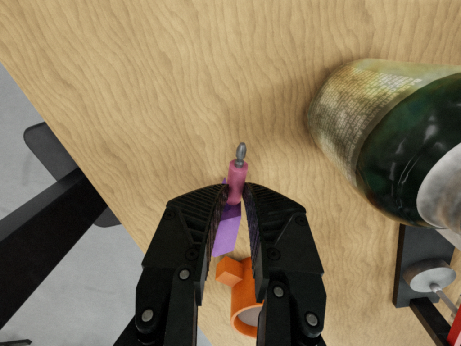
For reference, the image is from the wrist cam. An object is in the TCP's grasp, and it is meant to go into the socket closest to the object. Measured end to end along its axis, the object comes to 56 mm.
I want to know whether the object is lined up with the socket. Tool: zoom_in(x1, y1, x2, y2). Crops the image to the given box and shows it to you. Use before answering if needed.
zoom_in(180, 120, 280, 220)
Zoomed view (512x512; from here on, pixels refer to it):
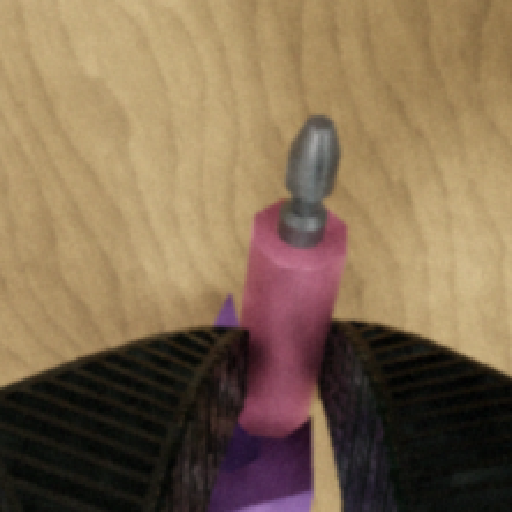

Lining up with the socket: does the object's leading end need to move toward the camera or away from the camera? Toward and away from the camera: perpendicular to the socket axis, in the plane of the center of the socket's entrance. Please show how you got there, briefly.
Leading end at (268, 403), socket at (214, 438)
Gap along the axis ≈ 2.6 mm
Pushed straight in, it lands at (266, 417)
Its miss has a component of 29.5 px away from the camera
Scale that way ≈ 4.15 px/mm
Offset = 29.5 / 4.15 = 7.1 mm
Answer: toward

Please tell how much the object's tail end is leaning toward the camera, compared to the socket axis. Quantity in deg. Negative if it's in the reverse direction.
19

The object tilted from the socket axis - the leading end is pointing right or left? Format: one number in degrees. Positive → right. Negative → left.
0

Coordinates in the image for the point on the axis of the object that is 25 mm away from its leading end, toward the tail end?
(288, 299)

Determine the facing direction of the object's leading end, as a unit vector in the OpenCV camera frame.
[-0.10, 0.66, 0.75]

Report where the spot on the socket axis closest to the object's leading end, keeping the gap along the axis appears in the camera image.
(216, 424)
